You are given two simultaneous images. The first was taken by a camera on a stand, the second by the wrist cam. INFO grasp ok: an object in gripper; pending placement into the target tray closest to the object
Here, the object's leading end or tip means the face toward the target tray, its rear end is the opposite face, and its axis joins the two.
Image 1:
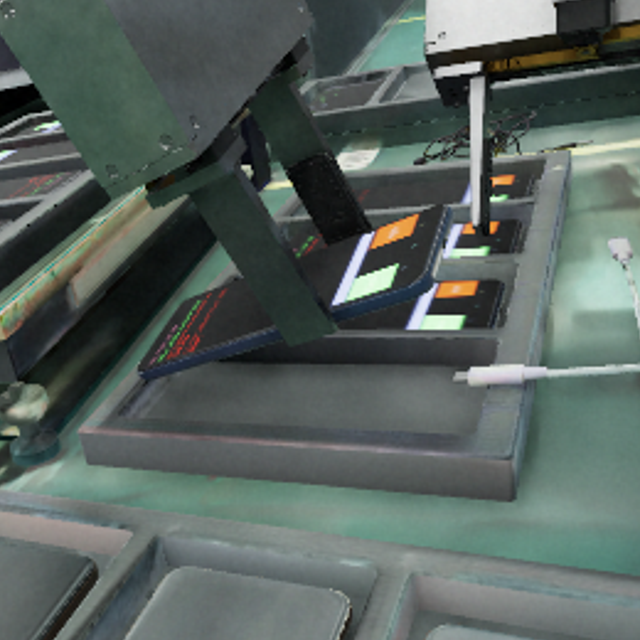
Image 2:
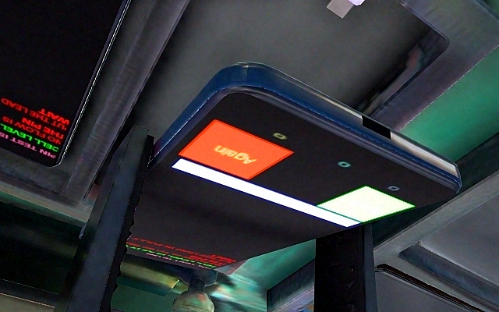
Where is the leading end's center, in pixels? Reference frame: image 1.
(289, 305)

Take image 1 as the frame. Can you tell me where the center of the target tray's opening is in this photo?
(303, 377)

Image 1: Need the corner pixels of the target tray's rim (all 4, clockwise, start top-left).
(183, 338), (501, 337), (476, 435), (115, 416)

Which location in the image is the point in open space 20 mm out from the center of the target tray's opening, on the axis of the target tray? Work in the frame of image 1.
(297, 342)

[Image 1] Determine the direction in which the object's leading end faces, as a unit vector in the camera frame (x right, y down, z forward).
[0.55, 0.78, 0.29]

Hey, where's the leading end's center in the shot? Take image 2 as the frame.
(216, 204)

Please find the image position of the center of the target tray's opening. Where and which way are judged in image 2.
(230, 139)

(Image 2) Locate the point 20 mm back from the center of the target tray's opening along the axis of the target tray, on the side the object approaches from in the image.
(226, 169)

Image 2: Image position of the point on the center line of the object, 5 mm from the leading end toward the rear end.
(214, 216)

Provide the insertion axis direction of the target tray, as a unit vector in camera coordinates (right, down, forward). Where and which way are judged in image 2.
[0.04, -0.67, 0.74]

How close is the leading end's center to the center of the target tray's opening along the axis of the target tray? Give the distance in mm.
39.6 mm

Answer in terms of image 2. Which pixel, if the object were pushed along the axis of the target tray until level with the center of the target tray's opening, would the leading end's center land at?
(225, 139)

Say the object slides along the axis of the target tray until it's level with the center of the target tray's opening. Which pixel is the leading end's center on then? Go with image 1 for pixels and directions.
(301, 375)

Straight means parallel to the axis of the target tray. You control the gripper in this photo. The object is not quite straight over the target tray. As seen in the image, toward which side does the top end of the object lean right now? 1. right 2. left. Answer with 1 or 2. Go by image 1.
2

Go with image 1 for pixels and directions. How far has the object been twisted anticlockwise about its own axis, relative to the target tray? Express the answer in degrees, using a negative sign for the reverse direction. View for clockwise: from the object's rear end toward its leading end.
-0.6

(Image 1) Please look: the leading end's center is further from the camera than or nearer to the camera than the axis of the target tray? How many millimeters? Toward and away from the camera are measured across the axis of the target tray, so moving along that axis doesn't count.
Further, 2.3 mm

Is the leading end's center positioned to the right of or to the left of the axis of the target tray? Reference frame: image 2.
Left

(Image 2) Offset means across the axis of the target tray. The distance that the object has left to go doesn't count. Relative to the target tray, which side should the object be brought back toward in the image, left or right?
Right
